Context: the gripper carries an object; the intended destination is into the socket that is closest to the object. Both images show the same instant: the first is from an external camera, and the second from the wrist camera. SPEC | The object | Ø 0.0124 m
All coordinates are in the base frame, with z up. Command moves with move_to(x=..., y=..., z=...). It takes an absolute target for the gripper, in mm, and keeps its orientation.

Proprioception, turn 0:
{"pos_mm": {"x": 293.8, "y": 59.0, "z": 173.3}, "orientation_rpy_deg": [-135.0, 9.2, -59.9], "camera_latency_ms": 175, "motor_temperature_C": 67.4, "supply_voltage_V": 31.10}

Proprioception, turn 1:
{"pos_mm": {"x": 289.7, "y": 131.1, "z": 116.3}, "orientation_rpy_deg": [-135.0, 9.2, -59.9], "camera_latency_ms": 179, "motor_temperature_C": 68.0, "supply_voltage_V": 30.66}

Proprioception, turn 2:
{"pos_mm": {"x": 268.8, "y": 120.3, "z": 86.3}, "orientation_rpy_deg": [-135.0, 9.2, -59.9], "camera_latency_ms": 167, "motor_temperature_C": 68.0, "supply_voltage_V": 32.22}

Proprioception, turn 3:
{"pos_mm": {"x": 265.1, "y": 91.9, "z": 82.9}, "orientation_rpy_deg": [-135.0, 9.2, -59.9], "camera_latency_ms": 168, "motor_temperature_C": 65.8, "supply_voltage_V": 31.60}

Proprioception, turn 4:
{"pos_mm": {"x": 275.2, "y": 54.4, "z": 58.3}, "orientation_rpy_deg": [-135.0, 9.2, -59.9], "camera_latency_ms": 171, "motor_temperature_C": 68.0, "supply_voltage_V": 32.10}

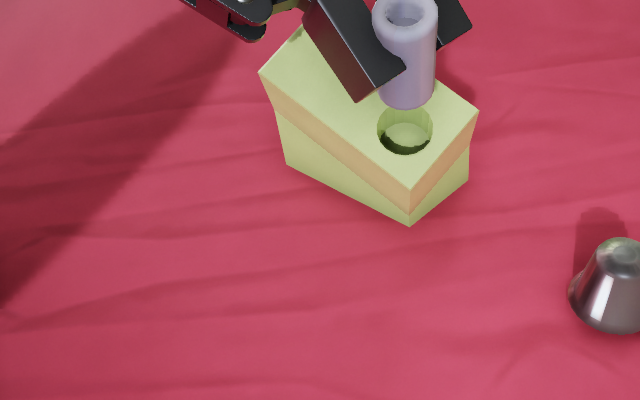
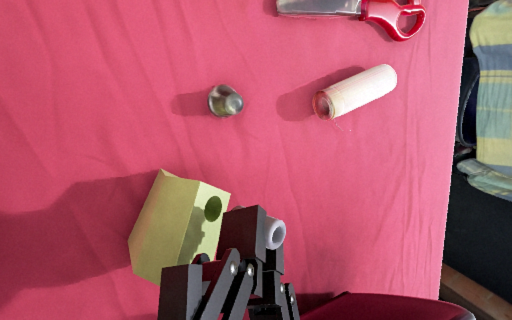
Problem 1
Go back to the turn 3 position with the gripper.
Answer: move_to(x=265.1, y=91.9, z=82.9)
